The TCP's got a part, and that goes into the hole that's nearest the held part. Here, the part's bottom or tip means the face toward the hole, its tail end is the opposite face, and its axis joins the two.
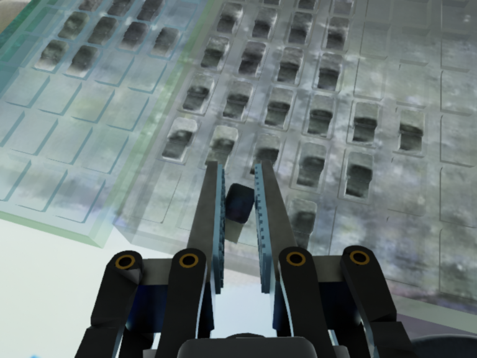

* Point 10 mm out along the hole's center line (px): [248, 206]
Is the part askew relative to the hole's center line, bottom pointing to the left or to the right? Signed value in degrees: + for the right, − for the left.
-1
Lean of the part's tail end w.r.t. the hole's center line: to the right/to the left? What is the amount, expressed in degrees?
Right, 1°
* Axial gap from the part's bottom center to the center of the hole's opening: 8 mm
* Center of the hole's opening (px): [249, 213]
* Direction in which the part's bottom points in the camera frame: [0.01, 0.28, 0.96]
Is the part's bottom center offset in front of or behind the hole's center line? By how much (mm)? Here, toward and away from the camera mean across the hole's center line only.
In front, 3 mm
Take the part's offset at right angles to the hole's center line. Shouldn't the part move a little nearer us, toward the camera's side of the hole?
No
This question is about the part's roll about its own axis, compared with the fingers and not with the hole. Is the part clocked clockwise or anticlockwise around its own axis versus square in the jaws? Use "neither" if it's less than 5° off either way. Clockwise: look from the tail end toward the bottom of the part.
Clockwise
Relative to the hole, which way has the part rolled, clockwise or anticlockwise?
Clockwise
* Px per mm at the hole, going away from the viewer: 1.7
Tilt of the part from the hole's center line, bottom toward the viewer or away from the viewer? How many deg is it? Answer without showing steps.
Away, 13°
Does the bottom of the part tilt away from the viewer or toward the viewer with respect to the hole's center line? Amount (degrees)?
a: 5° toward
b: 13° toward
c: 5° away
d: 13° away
d
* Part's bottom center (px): [235, 214]
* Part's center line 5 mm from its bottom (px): [235, 212]
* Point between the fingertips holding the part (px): [239, 185]
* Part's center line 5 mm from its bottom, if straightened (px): [235, 210]
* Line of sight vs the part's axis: 11°
